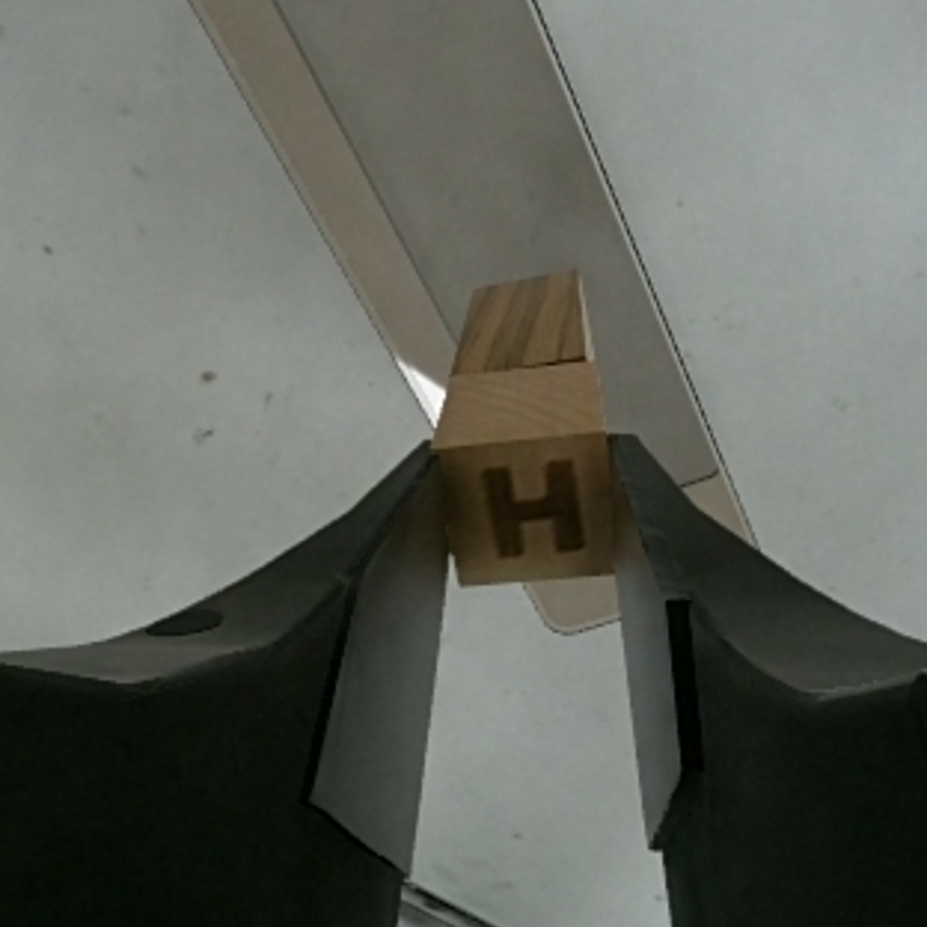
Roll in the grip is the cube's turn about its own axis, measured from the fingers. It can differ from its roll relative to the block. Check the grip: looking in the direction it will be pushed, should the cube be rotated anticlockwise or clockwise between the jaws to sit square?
It should be rotated clockwise between the jaws.

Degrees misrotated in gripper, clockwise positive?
-5.7°

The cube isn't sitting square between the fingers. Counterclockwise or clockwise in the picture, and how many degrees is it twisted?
Counterclockwise, 5.7°

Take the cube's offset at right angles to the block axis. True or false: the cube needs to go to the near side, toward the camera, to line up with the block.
False

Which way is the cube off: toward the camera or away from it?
Toward the camera, 2 mm.

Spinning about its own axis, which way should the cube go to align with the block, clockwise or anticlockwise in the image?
It should go anticlockwise.

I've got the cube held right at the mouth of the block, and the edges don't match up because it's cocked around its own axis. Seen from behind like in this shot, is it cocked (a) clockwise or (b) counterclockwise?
a

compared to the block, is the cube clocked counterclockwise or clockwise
clockwise
